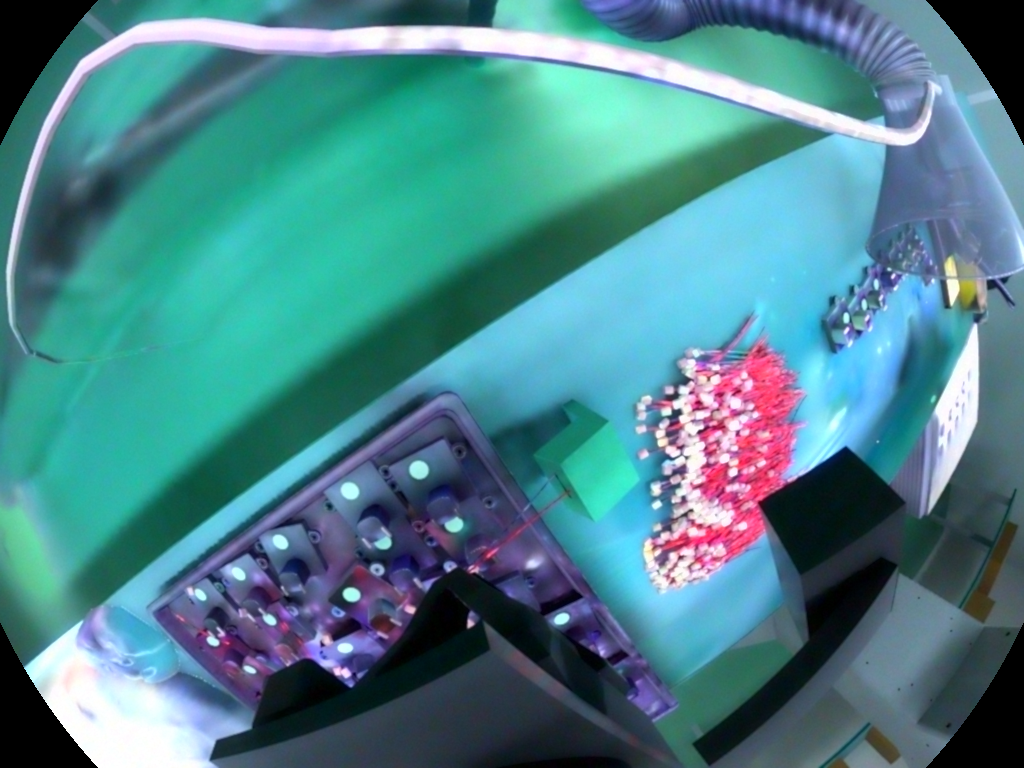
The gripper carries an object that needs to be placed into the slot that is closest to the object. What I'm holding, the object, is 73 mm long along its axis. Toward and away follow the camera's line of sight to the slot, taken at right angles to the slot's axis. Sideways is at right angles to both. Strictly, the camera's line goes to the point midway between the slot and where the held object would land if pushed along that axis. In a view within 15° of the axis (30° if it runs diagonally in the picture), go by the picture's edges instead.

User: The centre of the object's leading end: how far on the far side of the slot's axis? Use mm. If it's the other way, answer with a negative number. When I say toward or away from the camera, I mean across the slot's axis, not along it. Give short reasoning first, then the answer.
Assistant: Leading end at (563, 481), slot at (563, 486)
Gap along the axis ≈ 0.7 mm
Pushed straight in, it lands at (564, 480)
Its miss has a component of 5.2 px nearer to the camera
Scale that way ≈ 0.63 px/mm
Offset = 5.2 / 0.63 = 8.3 mm
Answer: -8.3
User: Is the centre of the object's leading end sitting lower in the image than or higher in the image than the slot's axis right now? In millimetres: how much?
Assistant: Higher, 1.8 mm
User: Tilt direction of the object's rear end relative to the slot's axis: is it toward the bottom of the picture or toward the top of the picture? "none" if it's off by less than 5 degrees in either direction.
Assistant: none
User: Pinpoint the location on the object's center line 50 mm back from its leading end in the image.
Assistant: (477, 560)
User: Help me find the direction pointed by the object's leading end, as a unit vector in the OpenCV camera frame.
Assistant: [0.73, -0.59, 0.35]
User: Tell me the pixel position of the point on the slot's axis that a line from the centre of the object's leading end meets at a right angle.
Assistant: (562, 487)
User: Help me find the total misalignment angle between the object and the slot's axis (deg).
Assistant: 3 degrees
